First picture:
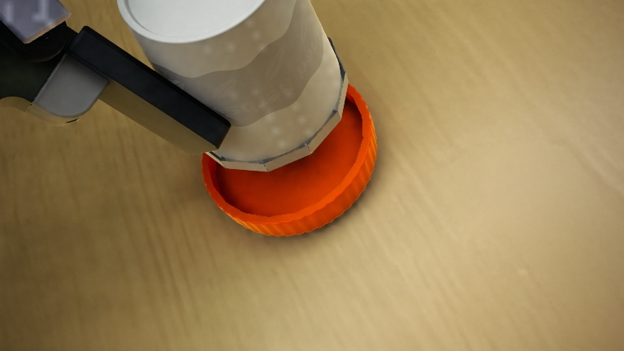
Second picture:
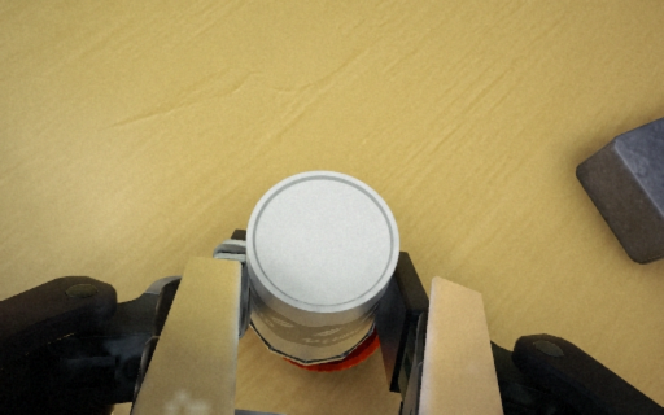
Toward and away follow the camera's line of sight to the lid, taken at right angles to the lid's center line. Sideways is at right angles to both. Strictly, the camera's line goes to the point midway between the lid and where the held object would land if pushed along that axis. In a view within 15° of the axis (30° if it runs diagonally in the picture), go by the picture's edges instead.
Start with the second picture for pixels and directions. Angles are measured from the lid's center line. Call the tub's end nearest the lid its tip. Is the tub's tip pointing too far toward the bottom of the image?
Yes
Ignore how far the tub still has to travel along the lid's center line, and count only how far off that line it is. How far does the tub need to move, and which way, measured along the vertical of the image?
1 mm toward the top
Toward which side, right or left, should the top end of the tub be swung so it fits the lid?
left
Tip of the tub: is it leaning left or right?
Left.
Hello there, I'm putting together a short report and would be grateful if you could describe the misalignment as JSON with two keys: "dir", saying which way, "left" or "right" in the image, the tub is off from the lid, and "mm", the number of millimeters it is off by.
{"dir": "left", "mm": 5}
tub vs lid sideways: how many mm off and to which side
5 mm, left
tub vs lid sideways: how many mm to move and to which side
5 mm, right
